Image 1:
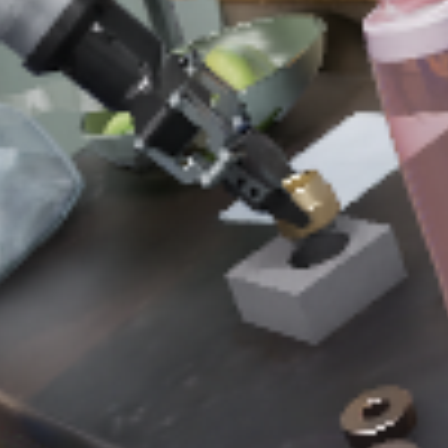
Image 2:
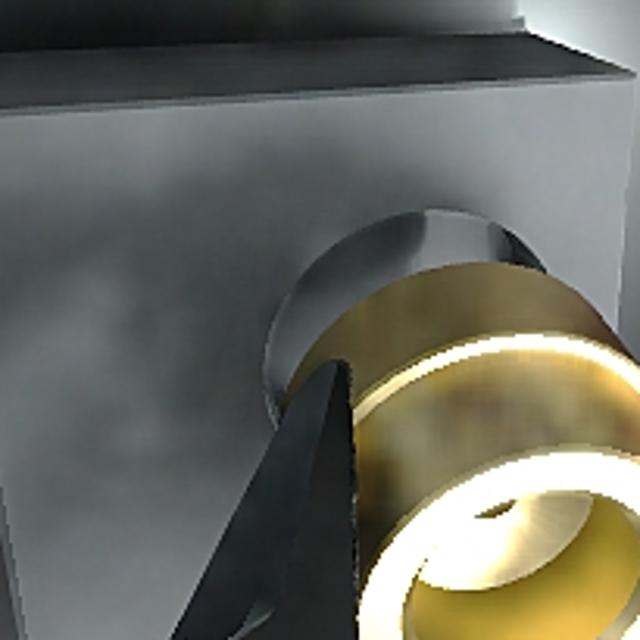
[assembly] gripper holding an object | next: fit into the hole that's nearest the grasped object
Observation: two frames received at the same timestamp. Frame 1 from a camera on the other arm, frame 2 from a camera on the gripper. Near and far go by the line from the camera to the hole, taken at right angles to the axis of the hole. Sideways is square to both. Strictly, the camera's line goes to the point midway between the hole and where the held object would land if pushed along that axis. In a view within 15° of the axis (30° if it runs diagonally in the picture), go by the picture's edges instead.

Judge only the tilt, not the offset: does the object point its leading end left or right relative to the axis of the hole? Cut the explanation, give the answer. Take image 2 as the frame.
right
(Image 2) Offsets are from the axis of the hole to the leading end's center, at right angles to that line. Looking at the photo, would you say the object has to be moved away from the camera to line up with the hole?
Yes
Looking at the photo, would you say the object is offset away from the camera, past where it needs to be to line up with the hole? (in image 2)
No
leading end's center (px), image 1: (311, 220)
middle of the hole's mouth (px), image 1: (319, 250)
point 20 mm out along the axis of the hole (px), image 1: (309, 222)
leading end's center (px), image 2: (456, 416)
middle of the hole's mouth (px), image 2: (419, 357)
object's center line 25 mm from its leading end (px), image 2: (526, 580)
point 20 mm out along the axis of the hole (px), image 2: (472, 436)
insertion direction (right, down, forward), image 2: [-0.34, -0.32, 0.89]
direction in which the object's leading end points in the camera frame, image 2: [-0.26, -0.41, 0.88]
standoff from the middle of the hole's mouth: 19.2 mm
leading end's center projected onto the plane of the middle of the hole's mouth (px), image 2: (407, 342)
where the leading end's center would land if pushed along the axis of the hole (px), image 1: (320, 247)
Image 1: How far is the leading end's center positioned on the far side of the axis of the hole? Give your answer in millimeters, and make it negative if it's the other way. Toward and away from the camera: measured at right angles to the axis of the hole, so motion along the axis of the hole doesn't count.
2.7
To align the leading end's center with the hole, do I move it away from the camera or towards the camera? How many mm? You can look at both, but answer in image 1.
towards, 2.7 mm
